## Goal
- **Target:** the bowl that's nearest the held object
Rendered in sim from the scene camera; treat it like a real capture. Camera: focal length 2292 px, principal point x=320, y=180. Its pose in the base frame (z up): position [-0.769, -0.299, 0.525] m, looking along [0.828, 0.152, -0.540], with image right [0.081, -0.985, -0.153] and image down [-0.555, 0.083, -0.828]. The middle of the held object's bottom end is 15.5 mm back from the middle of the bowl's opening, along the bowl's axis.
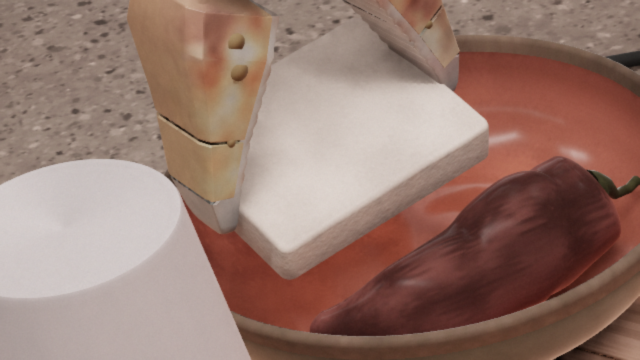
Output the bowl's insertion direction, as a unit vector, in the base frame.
[0.00, 0.00, -1.00]
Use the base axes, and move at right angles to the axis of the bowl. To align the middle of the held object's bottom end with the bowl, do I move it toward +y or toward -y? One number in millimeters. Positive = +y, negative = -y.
-30.9
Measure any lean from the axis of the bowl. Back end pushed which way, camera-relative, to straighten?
Away from the camera.
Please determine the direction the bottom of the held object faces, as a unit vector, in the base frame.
[0.25, 0.12, -0.96]
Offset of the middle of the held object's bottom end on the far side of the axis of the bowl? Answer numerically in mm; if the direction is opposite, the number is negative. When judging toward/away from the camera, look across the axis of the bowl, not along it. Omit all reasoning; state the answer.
-5.7
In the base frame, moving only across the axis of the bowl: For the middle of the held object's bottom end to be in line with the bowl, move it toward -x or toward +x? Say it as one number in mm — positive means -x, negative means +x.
-10.5
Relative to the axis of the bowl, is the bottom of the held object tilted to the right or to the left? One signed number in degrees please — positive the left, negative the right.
5
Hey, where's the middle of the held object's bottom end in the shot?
x=327, y=160
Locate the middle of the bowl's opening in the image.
x=416, y=172
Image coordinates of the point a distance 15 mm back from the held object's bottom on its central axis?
x=325, y=132
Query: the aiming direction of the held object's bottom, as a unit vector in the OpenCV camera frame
[0.05, 0.67, 0.74]
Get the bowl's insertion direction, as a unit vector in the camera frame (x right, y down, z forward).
[0.15, 0.83, 0.54]
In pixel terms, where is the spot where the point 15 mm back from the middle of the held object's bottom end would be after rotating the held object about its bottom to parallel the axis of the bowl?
x=320, y=126
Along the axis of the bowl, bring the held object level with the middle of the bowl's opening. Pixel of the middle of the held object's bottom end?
x=333, y=194
